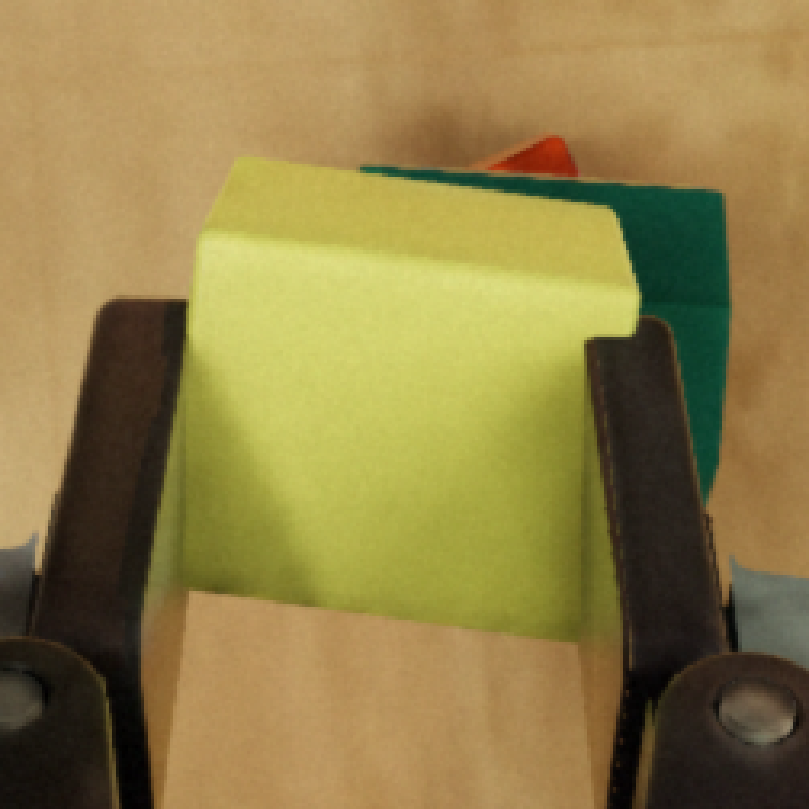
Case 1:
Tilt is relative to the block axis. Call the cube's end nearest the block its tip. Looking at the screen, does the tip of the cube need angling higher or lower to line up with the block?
Lower
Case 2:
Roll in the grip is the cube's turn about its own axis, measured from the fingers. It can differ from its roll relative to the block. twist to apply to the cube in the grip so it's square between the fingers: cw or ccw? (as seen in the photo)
ccw
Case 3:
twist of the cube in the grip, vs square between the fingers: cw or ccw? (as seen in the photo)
cw
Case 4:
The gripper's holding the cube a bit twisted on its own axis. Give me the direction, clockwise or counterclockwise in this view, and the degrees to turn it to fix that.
Counterclockwise, 7°
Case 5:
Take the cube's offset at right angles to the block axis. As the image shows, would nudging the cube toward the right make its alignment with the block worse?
No
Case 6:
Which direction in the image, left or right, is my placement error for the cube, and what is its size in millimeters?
Left, 12.9 mm
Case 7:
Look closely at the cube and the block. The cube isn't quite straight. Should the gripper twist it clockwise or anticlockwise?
anticlockwise
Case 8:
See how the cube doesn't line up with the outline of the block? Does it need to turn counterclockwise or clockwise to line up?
counterclockwise
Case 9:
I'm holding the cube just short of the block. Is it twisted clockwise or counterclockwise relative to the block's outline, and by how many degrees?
Clockwise, 3 degrees.
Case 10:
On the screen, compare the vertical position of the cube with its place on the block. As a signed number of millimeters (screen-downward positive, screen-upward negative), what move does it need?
+5.0 mm
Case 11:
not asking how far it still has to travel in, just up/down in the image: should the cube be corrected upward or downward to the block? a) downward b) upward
a
